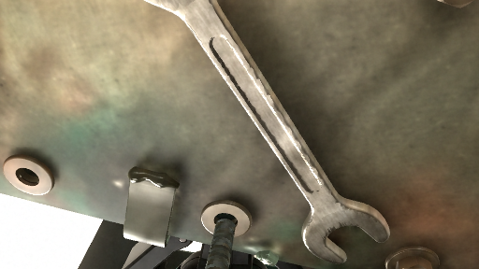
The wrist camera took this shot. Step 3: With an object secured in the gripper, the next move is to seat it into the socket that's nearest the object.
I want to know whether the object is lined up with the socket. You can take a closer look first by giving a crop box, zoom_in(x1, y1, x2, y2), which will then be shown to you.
zoom_in(160, 159, 270, 269)
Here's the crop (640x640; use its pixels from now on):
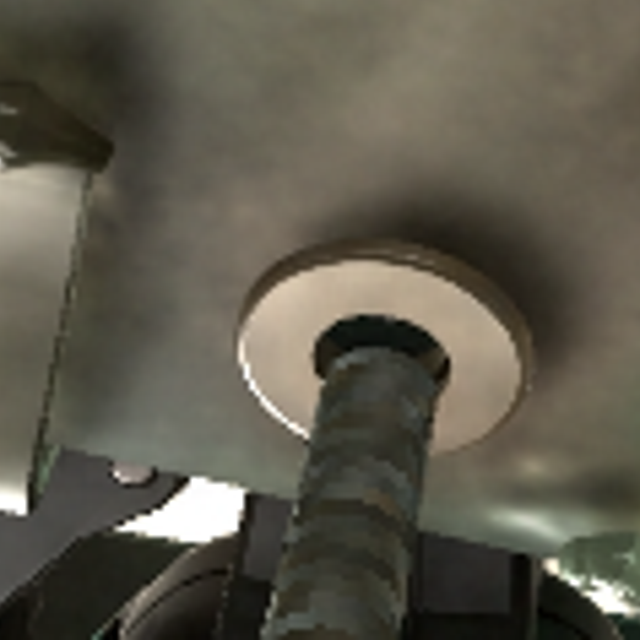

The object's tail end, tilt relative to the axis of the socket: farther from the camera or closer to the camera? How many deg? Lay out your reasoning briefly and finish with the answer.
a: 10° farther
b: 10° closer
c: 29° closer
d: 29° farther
Leading end at (380, 389)
20 mm back along its center line: (345, 567)
If it were straight, that would be at (339, 601)
The difference has a component of 30.8 px closer to the camera
At about 9.09 px/mm, that's 30.8 / 9.09 = 3.4 mm
Its tail end leans asin(3.4 / 20) = 10° that way, so its leading end points farther from the camera
So: b

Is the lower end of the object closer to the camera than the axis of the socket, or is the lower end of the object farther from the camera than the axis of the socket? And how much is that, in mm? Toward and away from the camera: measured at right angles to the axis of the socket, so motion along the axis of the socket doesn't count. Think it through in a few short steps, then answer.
Leading end at (380, 389), socket at (381, 363)
Gap along the axis ≈ 4.7 mm
Pushed straight in, it lands at (388, 344)
Its miss has a component of 19.7 px closer to the camera
Scale that way ≈ 8.77 px/mm
Offset = 19.7 / 8.77 = 2.2 mm
So: 2.2 mm closer
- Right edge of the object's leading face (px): (438, 401)
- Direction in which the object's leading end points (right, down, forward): [0.09, -0.42, 0.90]
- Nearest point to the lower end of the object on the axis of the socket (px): (373, 408)
